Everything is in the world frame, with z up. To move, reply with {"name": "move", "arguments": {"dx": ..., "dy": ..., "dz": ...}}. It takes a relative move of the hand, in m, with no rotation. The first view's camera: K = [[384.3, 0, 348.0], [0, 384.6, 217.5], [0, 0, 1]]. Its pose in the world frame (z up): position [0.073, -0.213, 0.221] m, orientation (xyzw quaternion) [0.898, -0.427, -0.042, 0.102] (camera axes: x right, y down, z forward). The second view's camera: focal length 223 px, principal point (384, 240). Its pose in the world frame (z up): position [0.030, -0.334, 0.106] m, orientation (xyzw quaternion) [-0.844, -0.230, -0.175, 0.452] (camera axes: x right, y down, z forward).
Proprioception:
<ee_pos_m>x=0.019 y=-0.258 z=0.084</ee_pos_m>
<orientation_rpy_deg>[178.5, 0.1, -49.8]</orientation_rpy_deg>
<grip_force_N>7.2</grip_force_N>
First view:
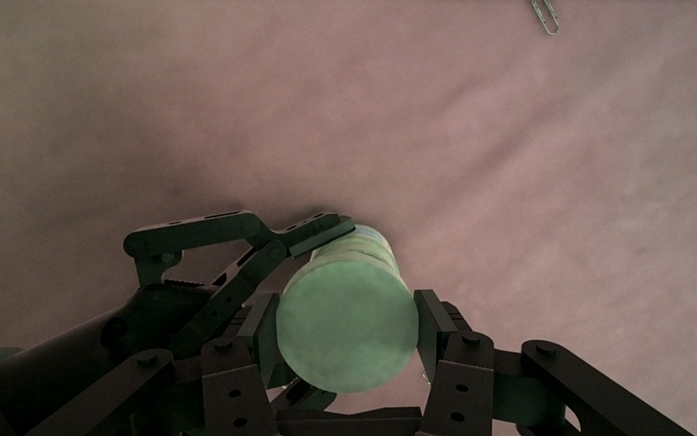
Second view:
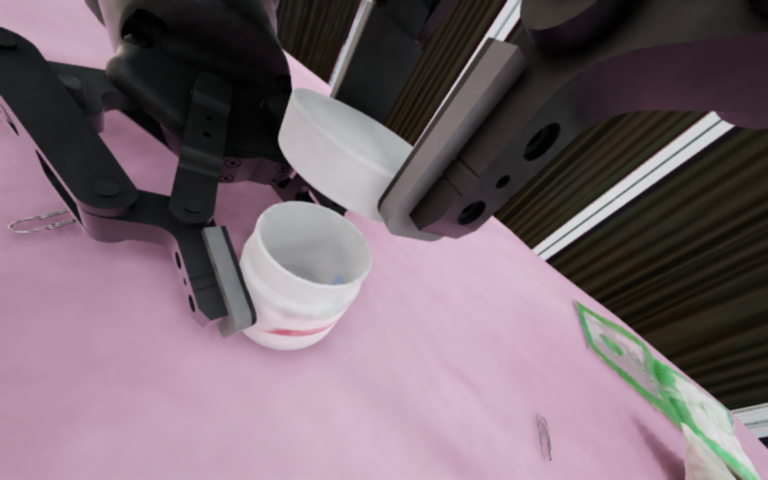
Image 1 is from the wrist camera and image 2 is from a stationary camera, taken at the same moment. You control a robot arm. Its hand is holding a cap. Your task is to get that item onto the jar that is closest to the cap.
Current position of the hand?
x=0.019 y=-0.258 z=0.084

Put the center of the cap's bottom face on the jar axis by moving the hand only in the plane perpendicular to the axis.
{"name": "move", "arguments": {"dx": -0.001, "dy": -0.005, "dz": 0.000}}
